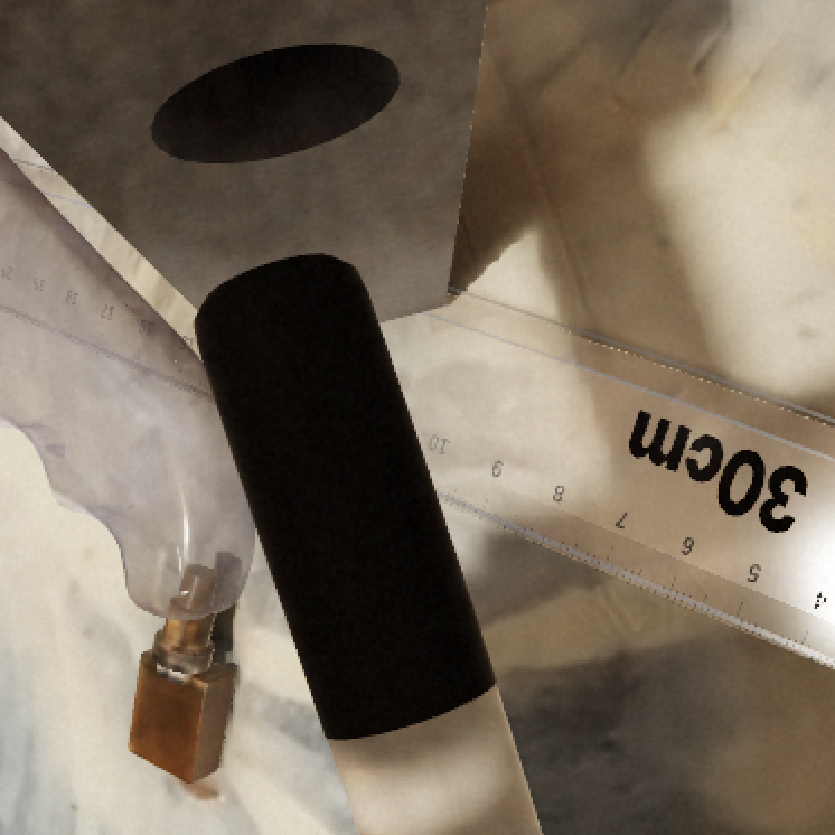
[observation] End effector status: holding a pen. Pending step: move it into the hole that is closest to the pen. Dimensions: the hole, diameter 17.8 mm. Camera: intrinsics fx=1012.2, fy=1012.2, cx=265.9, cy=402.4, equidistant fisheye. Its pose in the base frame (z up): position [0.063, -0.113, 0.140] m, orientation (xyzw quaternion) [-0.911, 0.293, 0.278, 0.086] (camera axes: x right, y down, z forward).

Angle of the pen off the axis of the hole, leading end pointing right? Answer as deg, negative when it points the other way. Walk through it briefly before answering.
Leading end at (270, 282)
30 mm back along its center line: (408, 700)
If it were straight, that would be at (372, 710)
The difference has a component of 37.5 px right
At about 14.98 px/mm, that's 37.5 / 14.98 = 2.5 mm
Its rear end leans asin(2.5 / 30) = 5° that way, so its leading end points left
Answer: -5

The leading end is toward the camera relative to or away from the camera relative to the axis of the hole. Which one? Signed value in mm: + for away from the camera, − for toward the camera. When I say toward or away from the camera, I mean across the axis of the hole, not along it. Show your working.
Leading end at (270, 282), hole at (276, 109)
Gap along the axis ≈ 11.5 mm
Pushed straight in, it lands at (233, 133)
Its miss has a component of 13.0 px away from the camera
Scale that way ≈ 5.65 px/mm
Offset = 13.0 / 5.65 = 2.3 mm
Answer: 2.3

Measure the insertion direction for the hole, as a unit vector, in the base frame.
[0.34, 0.94, 0.00]

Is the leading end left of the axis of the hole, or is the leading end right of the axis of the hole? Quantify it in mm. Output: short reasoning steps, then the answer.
Leading end at (270, 282), hole at (276, 109)
Gap along the axis ≈ 11.5 mm
Pushed straight in, it lands at (233, 133)
Its miss has a component of 47.3 px left
Scale that way ≈ 14.08 px/mm
Offset = 47.3 / 14.08 = 3.4 mm
Answer: 3.4 mm left

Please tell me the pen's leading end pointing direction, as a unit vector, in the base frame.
[0.27, 0.96, 0.04]
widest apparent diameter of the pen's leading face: 172 px
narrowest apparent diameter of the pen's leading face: 44 px
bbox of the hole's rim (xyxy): [151, 44, 400, 163]
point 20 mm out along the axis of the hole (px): (346, 383)
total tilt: 5°
